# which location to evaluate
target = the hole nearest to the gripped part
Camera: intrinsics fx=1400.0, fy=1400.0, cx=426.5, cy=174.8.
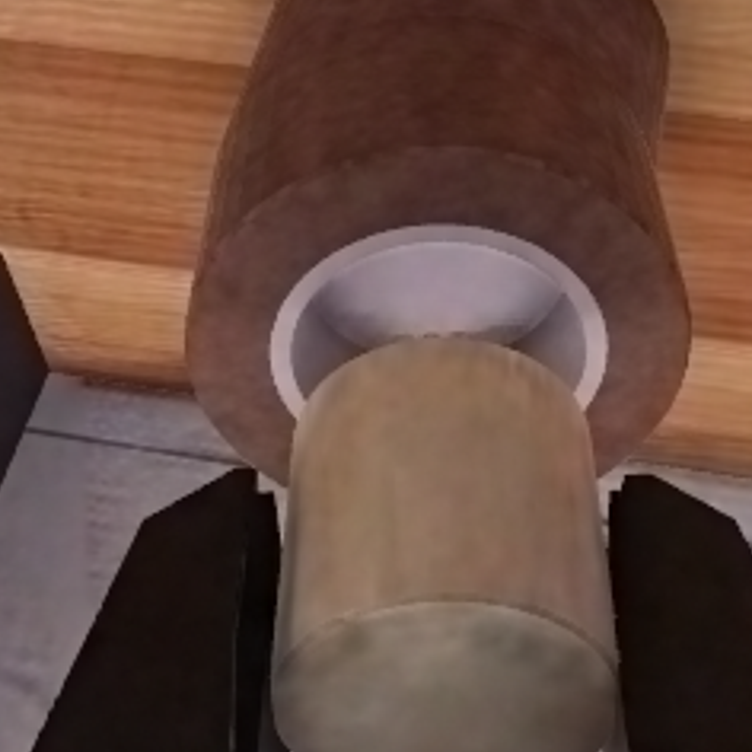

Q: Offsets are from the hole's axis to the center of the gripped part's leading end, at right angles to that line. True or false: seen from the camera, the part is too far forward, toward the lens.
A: True
